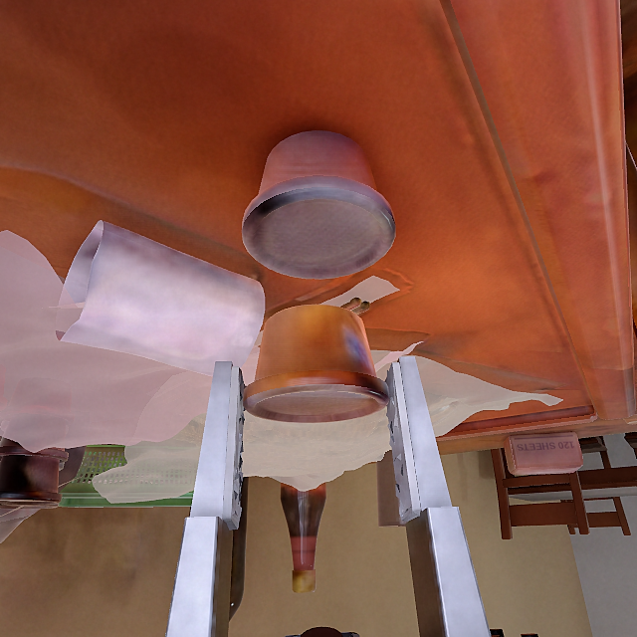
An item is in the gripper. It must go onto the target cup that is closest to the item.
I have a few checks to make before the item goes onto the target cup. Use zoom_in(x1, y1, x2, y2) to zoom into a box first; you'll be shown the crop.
zoom_in(140, 80, 490, 430)
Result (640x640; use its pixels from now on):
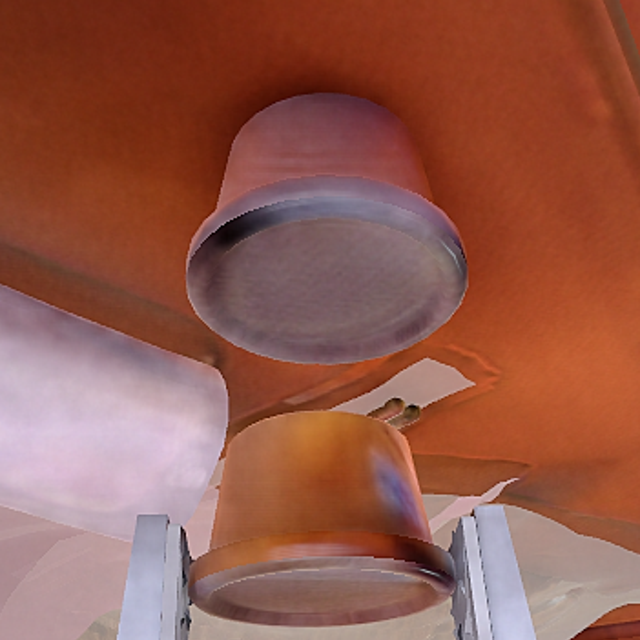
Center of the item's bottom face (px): (317, 447)
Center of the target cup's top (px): (327, 297)
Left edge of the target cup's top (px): (186, 300)
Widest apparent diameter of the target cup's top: 283 px
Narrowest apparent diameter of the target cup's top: 164 px
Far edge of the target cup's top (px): (327, 368)
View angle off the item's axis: 66°
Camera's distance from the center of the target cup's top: 12.6 cm
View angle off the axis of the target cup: 55°
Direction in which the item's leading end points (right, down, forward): [-0.03, -0.91, 0.42]
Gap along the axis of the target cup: 12.9 mm
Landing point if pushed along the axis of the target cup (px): (316, 380)
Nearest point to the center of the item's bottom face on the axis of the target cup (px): (329, 373)

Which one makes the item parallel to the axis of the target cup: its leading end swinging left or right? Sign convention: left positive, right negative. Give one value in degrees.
-1

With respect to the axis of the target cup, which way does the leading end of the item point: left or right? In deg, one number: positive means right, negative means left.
-1

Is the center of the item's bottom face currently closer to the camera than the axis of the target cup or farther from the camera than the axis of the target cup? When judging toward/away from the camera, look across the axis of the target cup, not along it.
Farther

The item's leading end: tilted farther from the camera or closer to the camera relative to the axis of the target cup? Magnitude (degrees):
Closer, 1°

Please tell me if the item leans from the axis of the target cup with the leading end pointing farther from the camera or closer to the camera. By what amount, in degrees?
Closer, 1°
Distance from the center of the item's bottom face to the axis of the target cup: 24.9 mm
